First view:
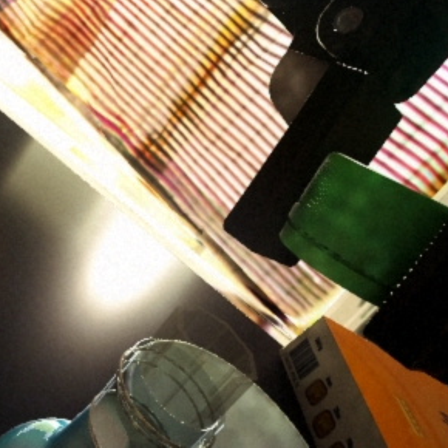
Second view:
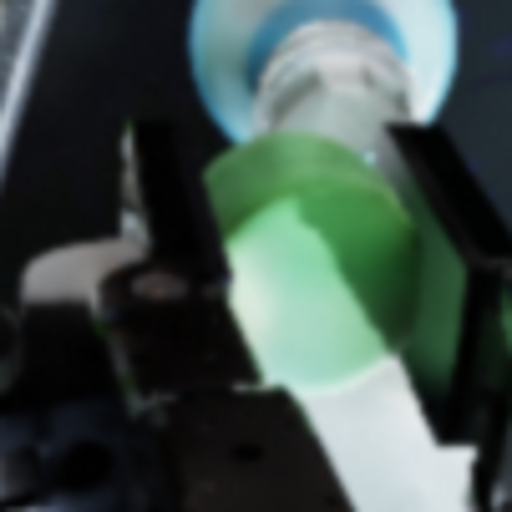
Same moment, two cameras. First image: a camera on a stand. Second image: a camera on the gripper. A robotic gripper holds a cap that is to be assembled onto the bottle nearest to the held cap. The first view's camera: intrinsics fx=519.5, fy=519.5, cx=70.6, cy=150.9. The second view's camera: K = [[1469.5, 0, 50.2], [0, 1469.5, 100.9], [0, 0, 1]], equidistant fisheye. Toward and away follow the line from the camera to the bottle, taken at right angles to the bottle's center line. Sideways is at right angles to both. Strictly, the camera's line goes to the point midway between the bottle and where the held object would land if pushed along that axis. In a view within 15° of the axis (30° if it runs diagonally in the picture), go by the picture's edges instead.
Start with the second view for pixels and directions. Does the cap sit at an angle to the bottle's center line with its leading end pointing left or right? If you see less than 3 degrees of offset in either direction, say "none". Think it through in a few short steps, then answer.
Leading end at [285, 232]
10 mm back along its center line: [301, 264]
If it were straight, that would be at [286, 263]
The difference has a component of 14.3 px right
At about 9.05 px/mm, that's 14.3 / 9.05 = 1.6 mm
Its back end leans asin(1.6 / 10) = 9° that way, so its leading end points left
Answer: left

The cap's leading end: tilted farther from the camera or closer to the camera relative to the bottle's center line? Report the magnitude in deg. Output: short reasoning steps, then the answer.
Leading end at [285, 232]
10 mm back along its center line: [301, 264]
If it were straight, that would be at [286, 263]
The difference has a component of 3.3 px farther from the camera
At about 8.43 px/mm, that's 3.3 / 8.43 = 0.4 mm
Its back end leans asin(0.4 / 10) = 2° that way, so its leading end points closer to the camera
Answer: 2 degrees closer

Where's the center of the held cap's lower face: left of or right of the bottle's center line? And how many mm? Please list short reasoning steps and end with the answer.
Leading end at [285, 232], bottle at [344, 155]
Gap along the axis ≈ 29.0 mm
Pushed straight on, it lands at [282, 158]
Its miss has a component of 62.4 px left
Scale that way ≈ 7.37 px/mm
Offset = 62.4 / 7.37 = 8.5 mm
Answer: 8.5 mm left
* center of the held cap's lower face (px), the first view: [343, 273]
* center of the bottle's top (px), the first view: [216, 341]
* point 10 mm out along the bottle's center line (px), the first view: [245, 308]
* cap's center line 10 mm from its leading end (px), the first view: [374, 226]
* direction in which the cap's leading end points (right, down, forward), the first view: [-0.43, 0.87, 0.22]
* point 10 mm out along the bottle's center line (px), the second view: [349, 178]
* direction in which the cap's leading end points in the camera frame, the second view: [-0.03, -0.27, 0.96]
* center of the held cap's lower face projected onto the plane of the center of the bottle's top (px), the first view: [244, 376]
